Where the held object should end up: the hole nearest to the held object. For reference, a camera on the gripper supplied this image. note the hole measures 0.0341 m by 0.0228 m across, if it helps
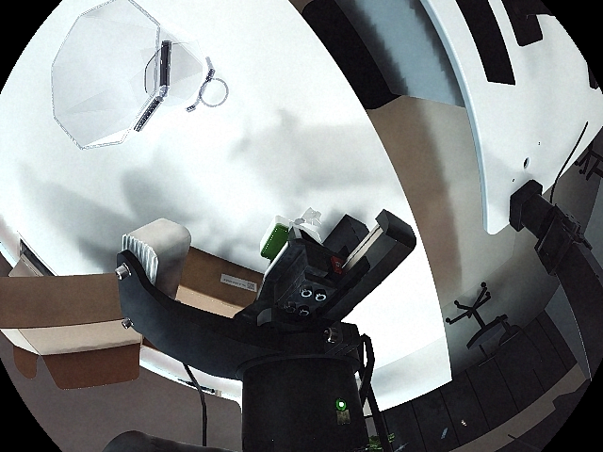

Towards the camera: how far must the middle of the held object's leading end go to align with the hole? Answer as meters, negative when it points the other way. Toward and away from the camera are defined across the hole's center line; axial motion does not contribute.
-0.002
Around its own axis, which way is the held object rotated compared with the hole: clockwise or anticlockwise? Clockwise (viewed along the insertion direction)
anticlockwise
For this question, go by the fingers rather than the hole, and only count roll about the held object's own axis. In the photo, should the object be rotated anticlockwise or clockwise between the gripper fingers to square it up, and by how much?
It should be rotated 7° clockwise between the fingers.
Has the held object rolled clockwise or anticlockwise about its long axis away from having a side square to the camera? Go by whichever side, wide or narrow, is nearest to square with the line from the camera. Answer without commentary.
clockwise
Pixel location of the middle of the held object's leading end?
(311,252)
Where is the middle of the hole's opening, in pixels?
(337,263)
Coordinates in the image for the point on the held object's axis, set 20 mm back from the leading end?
(292,244)
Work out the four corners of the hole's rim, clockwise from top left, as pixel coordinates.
(345,244), (351,259), (329,283), (325,266)
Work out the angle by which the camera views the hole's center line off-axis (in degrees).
56 deg
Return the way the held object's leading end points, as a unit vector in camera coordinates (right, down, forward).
[0.85, 0.39, 0.35]
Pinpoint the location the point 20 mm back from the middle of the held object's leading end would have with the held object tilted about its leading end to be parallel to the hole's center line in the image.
(292,245)
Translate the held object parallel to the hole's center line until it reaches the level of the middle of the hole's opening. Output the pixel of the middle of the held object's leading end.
(339,263)
